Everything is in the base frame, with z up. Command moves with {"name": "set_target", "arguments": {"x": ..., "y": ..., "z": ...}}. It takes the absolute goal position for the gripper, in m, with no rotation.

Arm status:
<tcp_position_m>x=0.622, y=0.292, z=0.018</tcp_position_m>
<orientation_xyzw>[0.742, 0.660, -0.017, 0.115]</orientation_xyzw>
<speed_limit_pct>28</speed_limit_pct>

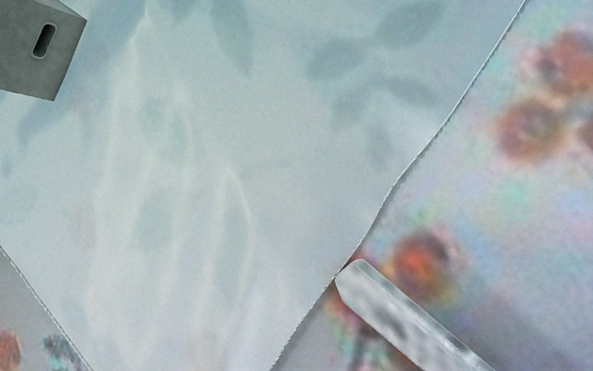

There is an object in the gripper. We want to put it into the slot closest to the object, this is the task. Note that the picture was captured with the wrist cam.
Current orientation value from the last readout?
[0.742, 0.660, -0.017, 0.115]
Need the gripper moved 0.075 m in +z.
{"name": "set_target", "arguments": {"x": 0.622, "y": 0.292, "z": 0.093}}
